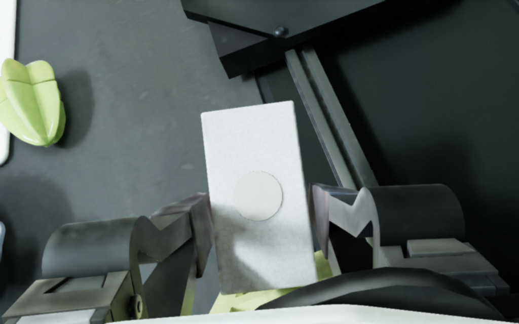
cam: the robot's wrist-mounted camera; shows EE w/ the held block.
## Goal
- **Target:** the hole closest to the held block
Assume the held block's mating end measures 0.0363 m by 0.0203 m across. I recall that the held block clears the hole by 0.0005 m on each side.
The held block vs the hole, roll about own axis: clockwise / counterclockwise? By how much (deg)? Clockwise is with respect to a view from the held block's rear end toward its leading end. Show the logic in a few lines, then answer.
Across its leading end, its midline runs from (224, 290) to (316, 279)
Matched to the hole, that would run from (224, 290) to (316, 280)
So it's rolled about 2° counterclockwise
Answer: counterclockwise, 2°
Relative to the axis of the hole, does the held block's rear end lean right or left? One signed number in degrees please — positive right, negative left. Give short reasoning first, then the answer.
Leading end at (270, 285)
50 mm back along its center line: (254, 158)
If it were straight, that would be at (222, 166)
The difference has a component of 32.5 px right
At about 2.51 px/mm, that's 32.5 / 2.51 = 12.9 mm
Its rear end leans asin(12.9 / 50) = 15° that way, so its leading end points left
Answer: +15
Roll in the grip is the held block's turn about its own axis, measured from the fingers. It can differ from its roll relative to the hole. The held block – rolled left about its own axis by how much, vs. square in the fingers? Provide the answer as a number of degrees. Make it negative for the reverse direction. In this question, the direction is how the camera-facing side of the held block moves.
+2
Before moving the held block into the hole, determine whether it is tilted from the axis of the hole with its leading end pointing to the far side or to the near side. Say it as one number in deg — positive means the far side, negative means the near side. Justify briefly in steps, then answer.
If it were straight, the held block would be seen about 76° from end-on
It's seen about 80° from end-on
Its rear end leans 80 - 76 = 4° to the far side, so its leading end points to the near side
Answer: -4
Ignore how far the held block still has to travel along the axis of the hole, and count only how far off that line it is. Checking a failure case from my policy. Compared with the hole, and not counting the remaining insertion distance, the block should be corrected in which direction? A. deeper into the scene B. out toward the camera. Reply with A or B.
A
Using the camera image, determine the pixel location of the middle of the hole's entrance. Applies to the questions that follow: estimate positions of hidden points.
(271, 299)
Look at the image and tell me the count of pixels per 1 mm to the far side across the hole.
0.7
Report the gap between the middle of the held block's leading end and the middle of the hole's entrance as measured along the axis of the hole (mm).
6.0 mm
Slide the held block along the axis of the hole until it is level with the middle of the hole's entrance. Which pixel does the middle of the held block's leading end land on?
(275, 299)
